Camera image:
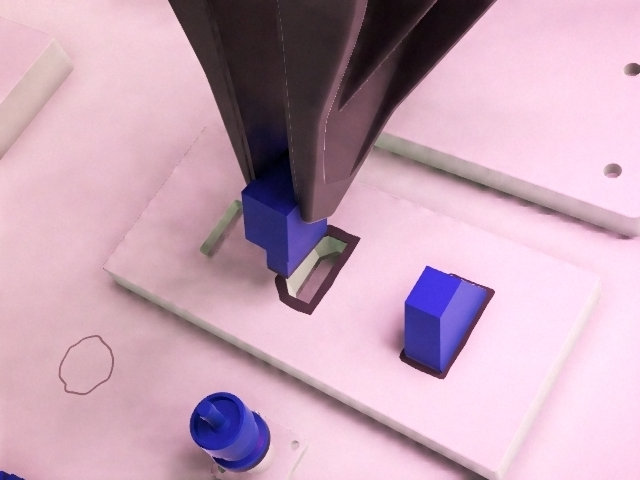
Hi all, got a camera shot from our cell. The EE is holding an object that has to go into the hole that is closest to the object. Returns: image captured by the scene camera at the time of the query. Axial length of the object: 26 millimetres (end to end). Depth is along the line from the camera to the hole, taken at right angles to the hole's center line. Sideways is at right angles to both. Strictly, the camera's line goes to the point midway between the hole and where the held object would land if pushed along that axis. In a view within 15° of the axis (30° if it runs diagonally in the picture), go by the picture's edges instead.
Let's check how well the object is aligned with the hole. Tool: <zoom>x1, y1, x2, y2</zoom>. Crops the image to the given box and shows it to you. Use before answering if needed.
<zoom>230, 170, 400, 340</zoom>
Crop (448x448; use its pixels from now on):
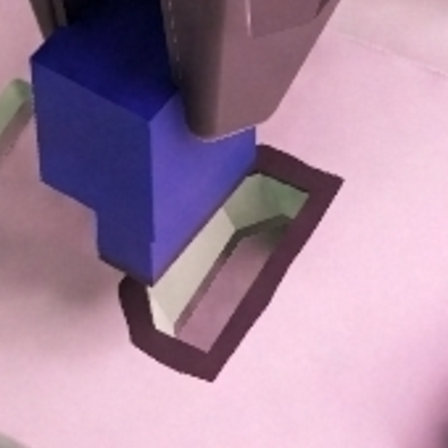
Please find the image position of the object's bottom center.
(169,206)
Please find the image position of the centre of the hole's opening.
(218,252)
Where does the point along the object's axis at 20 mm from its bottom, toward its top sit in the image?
(165,60)
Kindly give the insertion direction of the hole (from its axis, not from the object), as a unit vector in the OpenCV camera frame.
[0.28, 0.49, 0.82]
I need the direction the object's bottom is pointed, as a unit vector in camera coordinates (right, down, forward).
[-0.01, 0.62, 0.79]
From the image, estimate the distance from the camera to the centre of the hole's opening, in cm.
22.7 cm
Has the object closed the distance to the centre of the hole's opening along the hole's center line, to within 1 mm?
no
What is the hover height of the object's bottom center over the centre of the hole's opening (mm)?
7.8 mm
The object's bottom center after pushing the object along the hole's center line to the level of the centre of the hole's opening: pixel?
(195,247)
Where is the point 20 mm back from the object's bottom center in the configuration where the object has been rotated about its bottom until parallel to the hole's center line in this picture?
(96,89)
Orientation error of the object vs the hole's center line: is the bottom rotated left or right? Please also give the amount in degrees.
left, 18.1 degrees
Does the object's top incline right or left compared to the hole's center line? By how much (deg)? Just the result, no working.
right, 18.1 degrees
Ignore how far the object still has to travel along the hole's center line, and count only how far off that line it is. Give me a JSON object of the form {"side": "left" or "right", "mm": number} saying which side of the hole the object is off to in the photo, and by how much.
{"side": "left", "mm": 1.6}
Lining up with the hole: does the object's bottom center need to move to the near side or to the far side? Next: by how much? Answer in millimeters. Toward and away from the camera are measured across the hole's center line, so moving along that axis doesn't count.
near side, 1.8 mm
